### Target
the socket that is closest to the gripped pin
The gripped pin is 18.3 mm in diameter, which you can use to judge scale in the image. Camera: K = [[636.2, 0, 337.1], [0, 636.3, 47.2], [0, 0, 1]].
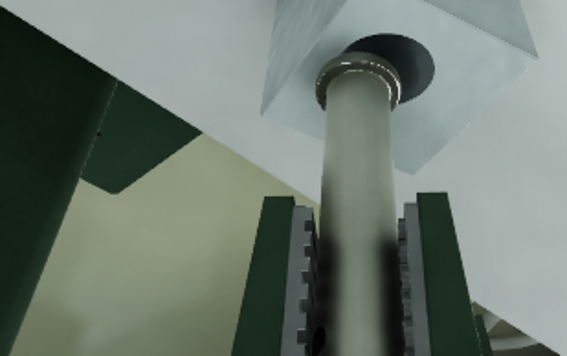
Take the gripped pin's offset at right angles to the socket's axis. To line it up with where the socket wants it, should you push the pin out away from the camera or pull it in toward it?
Pull in
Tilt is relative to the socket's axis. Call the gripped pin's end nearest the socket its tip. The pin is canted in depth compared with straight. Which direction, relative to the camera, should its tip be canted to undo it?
Toward the camera
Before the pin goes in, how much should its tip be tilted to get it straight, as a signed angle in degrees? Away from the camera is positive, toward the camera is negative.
-3°
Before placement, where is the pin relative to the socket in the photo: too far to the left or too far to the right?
It's too far to the left.
